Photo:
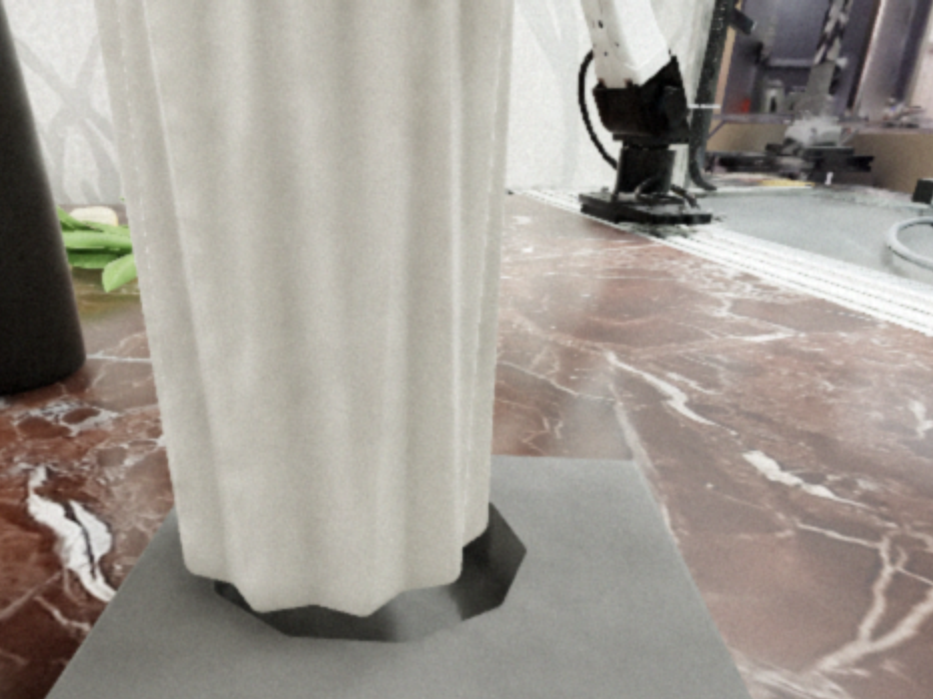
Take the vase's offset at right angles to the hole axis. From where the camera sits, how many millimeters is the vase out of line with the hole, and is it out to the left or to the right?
8.6 mm, to the left

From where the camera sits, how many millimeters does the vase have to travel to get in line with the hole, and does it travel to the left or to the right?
8.6 mm, to the right
